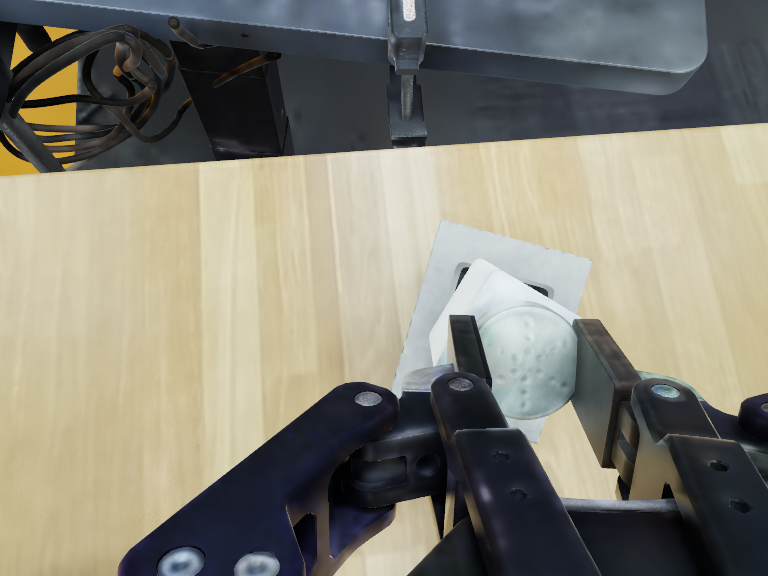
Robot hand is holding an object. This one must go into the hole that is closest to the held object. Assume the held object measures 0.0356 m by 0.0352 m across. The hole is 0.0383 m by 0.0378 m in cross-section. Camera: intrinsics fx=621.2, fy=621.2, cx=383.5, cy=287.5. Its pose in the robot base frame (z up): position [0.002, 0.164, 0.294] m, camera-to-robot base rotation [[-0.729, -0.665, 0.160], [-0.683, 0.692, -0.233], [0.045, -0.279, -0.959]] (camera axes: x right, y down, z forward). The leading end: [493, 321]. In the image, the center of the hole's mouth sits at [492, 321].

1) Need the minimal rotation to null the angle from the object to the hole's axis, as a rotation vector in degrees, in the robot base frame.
[1, 11, -4]
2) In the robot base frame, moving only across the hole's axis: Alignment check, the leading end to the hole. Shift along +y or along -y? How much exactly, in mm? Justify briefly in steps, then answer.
Move right ≈ -0.5 mm, along [-0.74, -0.63, 0.22]
Move down in the image ≈ 0.0 mm, along [-0.67, 0.70, -0.25]
y: -0.5 × -0.63 + 0.0 × 0.7 = 0.3 mm
Answer: +y, 0.3 mm
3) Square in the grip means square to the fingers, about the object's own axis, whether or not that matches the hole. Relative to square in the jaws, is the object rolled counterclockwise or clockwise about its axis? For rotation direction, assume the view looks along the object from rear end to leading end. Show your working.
Across its leading end, its midline runs from [467, 362] to [519, 280]
Square in the fingers, that would run from [491, 369] to [495, 273]
So it's rolled about 29° clockwise
Answer: clockwise
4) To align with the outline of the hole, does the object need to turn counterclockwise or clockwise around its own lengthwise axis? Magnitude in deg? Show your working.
Across its leading end, its midline runs from [467, 362] to [519, 280]
Matched to the hole, that would run from [479, 367] to [507, 275]
So it's rolled about 15° clockwise
Answer: counterclockwise, 15°
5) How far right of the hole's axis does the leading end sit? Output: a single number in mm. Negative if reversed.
0.5
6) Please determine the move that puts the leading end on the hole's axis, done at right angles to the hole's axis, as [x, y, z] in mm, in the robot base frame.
[0.3, 0.3, -0.1]
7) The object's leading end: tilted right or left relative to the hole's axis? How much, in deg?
left, 8°
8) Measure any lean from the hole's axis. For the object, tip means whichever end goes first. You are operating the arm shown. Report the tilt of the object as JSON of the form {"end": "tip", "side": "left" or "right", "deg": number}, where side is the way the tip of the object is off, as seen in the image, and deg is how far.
{"end": "tip", "side": "left", "deg": 8}
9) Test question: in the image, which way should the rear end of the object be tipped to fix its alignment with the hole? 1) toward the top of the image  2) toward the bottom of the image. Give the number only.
1
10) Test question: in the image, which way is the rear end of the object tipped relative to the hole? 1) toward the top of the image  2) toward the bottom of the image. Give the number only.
2
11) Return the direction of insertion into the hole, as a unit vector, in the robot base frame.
[0.00, -0.33, -0.94]
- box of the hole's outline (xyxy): [430, 260, 556, 384]
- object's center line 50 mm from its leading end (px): [516, 351]
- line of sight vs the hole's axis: 1°
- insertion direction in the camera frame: [0.19, 0.03, 0.98]
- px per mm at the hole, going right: 2.7
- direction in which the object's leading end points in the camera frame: [0.04, -0.11, 0.99]
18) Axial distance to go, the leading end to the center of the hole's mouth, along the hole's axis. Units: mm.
Unclear when looking along the axis: about 0 to 13 mm. A side view would settle it.
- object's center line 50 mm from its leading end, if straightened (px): [491, 325]
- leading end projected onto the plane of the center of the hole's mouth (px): [493, 321]
